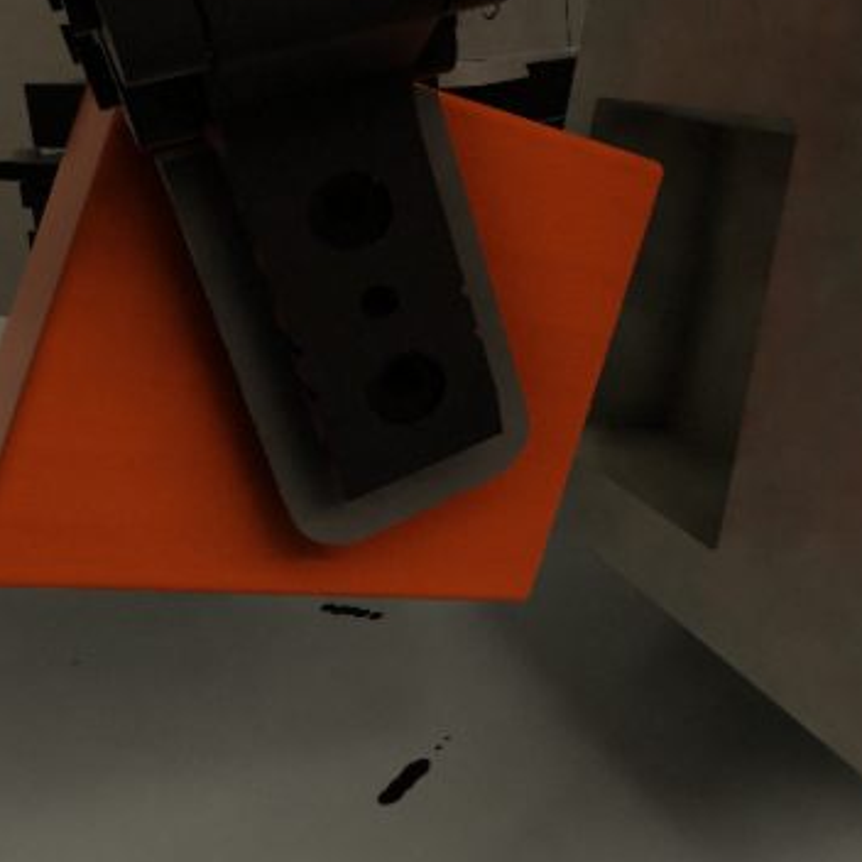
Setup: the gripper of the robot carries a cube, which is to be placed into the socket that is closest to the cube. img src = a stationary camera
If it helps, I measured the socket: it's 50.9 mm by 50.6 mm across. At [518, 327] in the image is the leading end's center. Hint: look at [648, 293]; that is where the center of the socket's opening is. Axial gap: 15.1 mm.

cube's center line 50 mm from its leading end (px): [52, 235]
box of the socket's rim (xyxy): [533, 95, 800, 553]
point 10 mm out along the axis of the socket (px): [580, 287]
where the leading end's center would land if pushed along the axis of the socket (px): [622, 334]
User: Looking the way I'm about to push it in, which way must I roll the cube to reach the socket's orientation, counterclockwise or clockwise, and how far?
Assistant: Counterclockwise, 2°.
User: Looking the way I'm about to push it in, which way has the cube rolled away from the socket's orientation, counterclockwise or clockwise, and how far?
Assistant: Clockwise, 2°.
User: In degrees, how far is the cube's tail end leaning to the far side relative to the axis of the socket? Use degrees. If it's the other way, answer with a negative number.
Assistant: 1
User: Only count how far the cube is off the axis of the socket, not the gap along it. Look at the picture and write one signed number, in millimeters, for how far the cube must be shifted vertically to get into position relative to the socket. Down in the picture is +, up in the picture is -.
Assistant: -6 mm
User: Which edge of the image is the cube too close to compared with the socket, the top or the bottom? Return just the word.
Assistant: bottom
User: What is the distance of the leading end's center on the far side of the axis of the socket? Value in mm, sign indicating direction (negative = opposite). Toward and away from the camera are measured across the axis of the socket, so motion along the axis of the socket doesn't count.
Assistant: 6
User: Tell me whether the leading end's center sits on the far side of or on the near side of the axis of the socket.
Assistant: far side
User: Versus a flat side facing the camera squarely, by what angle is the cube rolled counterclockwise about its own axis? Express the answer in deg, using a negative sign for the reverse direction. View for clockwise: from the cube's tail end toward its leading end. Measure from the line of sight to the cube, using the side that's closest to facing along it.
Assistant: -10
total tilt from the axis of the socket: 7°
